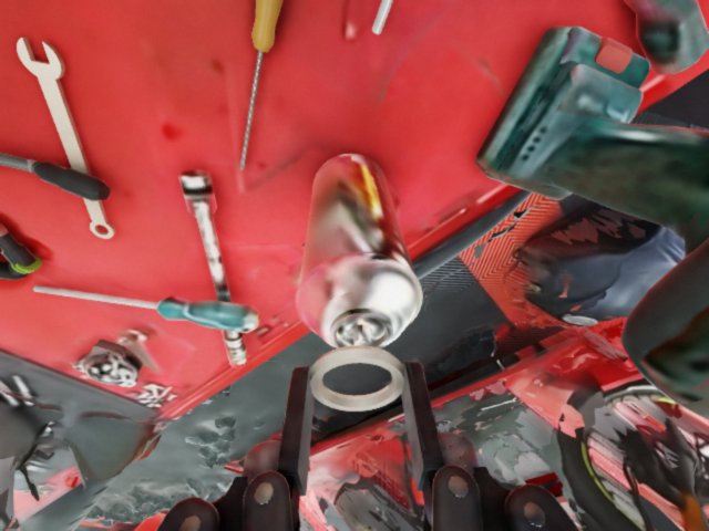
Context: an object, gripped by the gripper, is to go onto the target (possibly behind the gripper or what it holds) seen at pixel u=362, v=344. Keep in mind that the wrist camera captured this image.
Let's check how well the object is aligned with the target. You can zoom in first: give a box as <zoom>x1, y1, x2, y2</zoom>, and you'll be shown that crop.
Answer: <zoom>290, 310, 430, 450</zoom>
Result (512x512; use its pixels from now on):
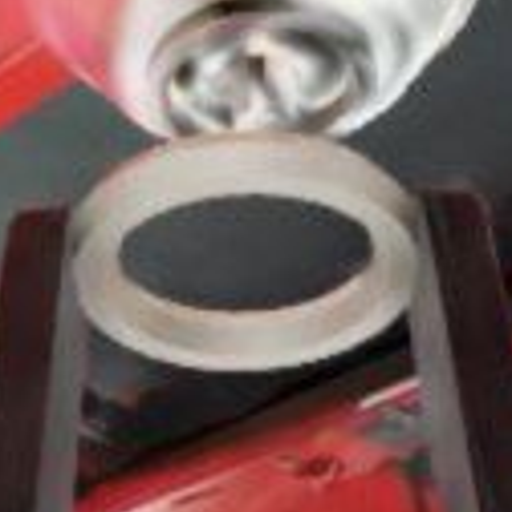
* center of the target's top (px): (266, 127)
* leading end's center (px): (245, 237)
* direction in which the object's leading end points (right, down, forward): [-0.03, -0.60, 0.80]
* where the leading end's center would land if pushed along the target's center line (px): (238, 132)
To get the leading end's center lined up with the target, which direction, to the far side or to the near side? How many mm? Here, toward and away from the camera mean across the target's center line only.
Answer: 1 mm to the near side
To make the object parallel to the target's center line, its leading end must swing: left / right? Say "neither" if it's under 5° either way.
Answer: neither
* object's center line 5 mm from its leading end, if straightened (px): (247, 277)
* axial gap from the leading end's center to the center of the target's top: 15 mm
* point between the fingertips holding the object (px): (245, 235)
